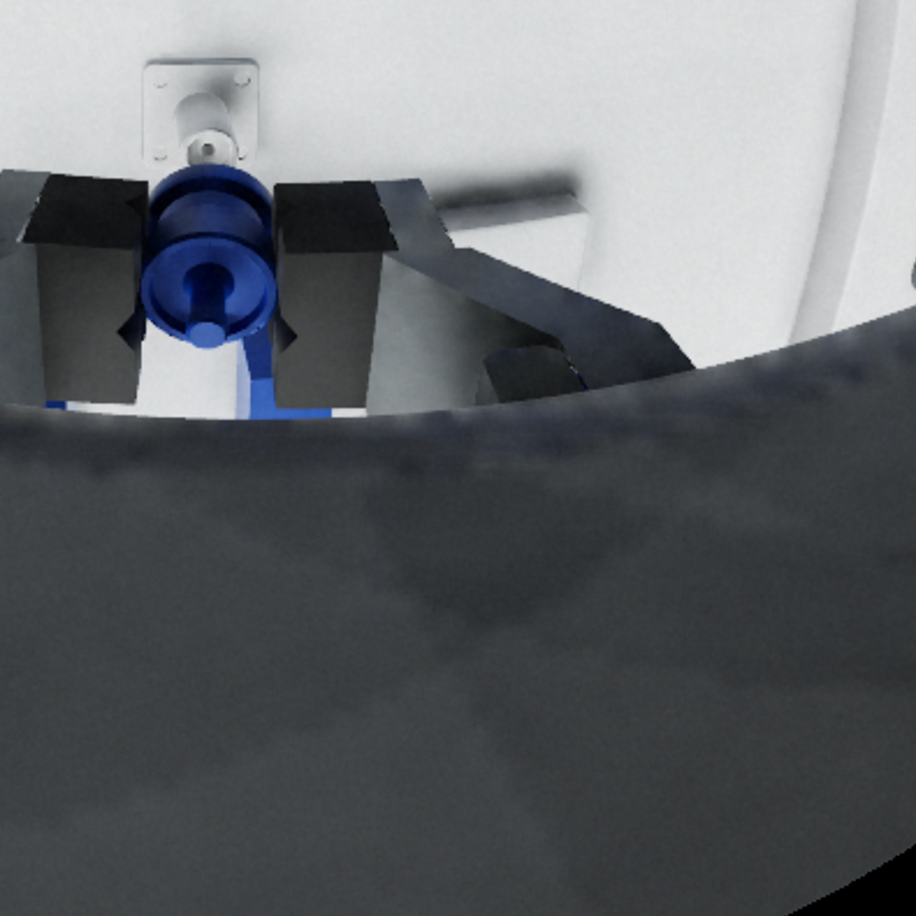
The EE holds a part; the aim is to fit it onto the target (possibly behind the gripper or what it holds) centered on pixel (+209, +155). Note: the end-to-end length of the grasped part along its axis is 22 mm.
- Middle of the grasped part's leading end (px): (210, 219)
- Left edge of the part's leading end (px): (144, 228)
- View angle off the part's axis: 29°
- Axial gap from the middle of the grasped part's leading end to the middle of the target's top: 26.4 mm
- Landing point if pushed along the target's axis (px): (193, 131)
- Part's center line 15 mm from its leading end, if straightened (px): (224, 290)

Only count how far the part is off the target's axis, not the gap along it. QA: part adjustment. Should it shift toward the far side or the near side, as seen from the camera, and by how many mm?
Far side, 4.0 mm

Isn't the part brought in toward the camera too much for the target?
Yes

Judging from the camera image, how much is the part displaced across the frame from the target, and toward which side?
1.5 mm toward the left

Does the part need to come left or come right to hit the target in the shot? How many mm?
Right, 1.5 mm
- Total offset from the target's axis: 4.3 mm
